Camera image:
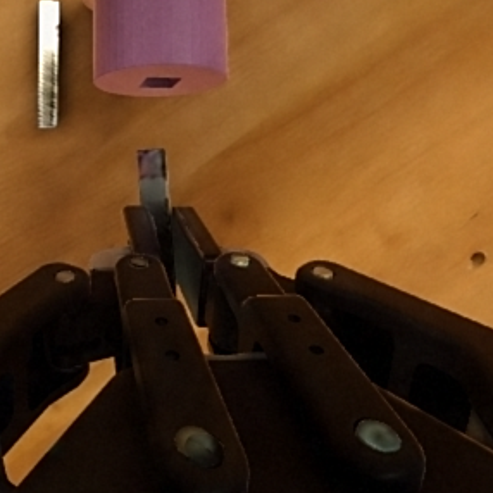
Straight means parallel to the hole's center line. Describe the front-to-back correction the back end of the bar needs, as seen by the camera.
Leaning away from the camera
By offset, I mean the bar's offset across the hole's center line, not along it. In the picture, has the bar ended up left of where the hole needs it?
Yes
